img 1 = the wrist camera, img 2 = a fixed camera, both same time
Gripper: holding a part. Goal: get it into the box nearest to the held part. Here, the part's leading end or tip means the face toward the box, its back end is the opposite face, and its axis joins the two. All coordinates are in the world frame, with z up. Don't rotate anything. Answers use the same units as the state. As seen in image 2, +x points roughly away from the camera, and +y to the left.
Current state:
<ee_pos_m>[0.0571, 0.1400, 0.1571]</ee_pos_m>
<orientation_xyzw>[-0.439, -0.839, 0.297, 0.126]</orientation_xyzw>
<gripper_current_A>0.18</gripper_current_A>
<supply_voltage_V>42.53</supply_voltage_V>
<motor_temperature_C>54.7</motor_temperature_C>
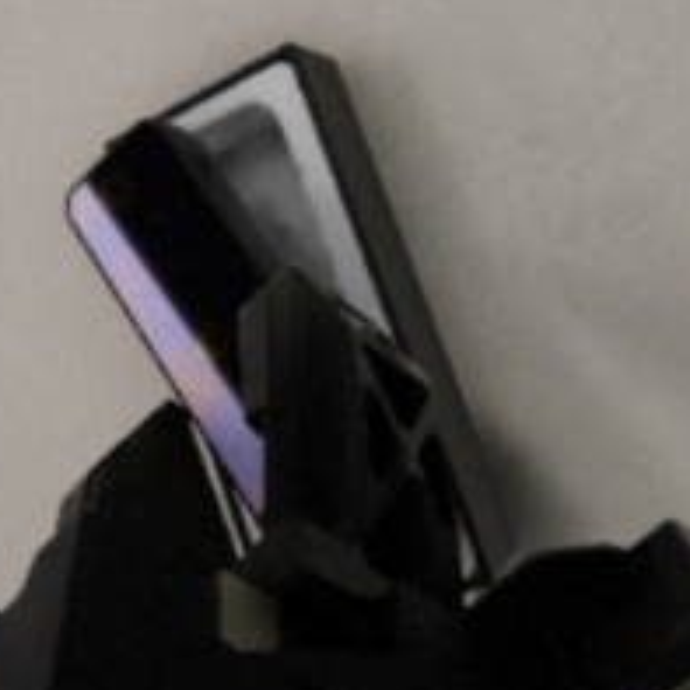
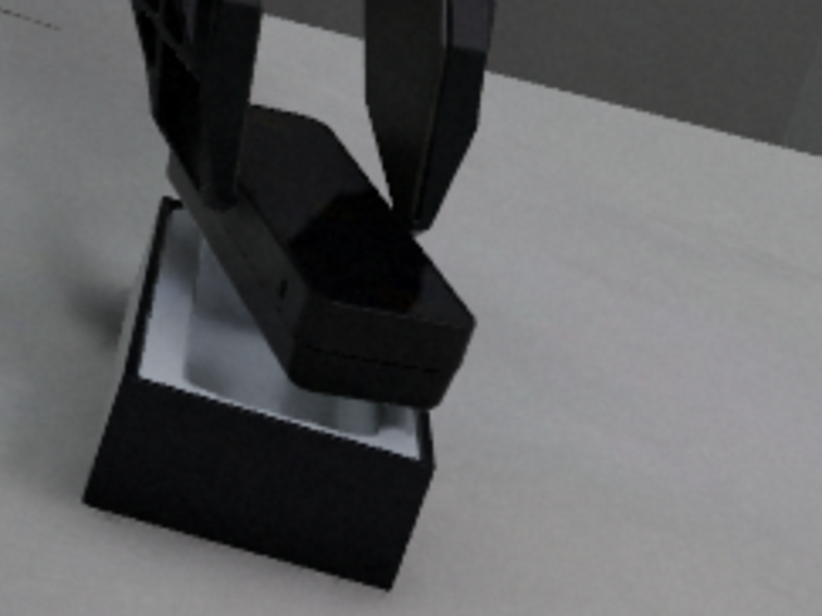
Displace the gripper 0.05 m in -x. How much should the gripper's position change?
[-0.0500, 0.0000, 0.0000]
